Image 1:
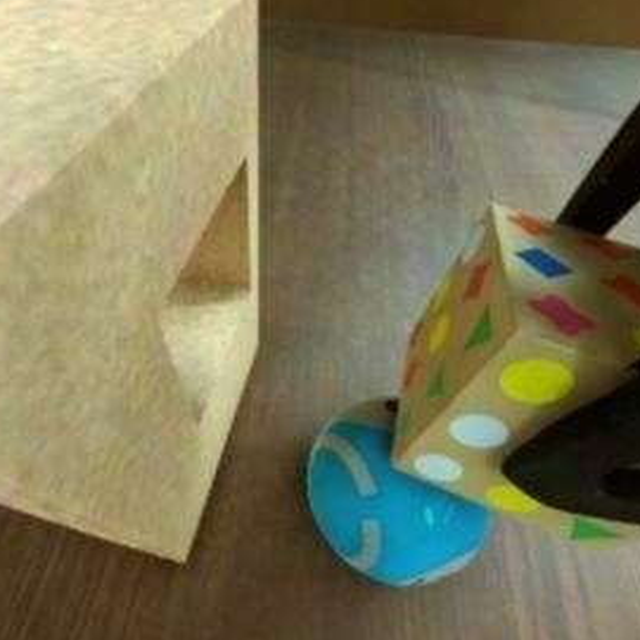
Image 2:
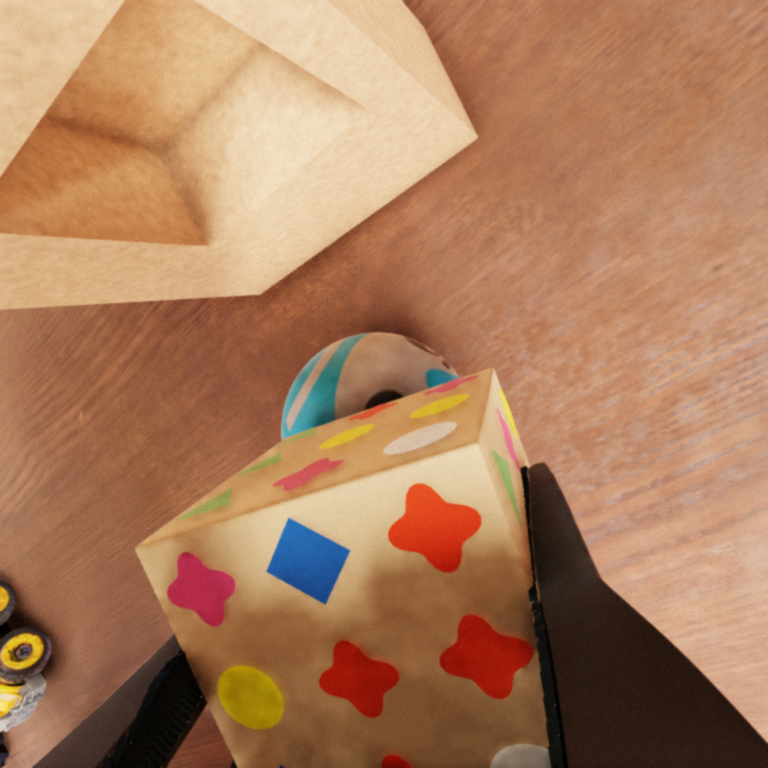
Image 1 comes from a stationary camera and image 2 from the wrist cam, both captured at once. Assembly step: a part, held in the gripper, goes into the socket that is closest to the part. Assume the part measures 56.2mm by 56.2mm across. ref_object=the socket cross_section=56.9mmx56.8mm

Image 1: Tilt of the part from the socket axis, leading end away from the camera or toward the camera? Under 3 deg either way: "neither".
neither
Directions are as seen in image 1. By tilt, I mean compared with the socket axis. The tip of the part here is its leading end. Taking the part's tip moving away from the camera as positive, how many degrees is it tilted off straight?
2°
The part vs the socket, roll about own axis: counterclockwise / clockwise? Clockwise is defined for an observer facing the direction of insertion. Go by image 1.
clockwise
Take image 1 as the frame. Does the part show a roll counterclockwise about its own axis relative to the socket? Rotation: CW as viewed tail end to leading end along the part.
no
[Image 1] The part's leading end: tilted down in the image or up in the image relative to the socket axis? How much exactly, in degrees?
up, 8 deg
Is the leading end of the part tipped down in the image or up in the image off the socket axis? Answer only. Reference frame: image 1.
up
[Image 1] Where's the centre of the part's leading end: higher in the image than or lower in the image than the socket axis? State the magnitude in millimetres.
higher, 3.8 mm
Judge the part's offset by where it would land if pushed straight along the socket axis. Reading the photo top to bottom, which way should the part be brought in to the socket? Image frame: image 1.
Toward the bottom
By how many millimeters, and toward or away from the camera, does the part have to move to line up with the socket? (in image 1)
3.2 mm toward the camera.
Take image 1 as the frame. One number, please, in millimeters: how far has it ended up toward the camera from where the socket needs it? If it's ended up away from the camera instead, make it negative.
-3.2 mm
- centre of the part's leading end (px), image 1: (438, 333)
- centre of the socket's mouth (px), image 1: (221, 299)
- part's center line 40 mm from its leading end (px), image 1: (590, 388)
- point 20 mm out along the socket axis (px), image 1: (289, 314)
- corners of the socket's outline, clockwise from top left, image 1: (247, 152), (250, 291), (197, 428), (156, 316)
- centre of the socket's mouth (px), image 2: (189, 163)
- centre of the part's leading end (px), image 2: (346, 436)
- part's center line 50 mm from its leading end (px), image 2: (439, 666)
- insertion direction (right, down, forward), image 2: [-0.44, -0.90, 0.02]
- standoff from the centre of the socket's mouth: 61.0 mm
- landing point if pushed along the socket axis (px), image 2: (206, 147)
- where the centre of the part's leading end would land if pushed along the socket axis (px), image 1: (226, 286)
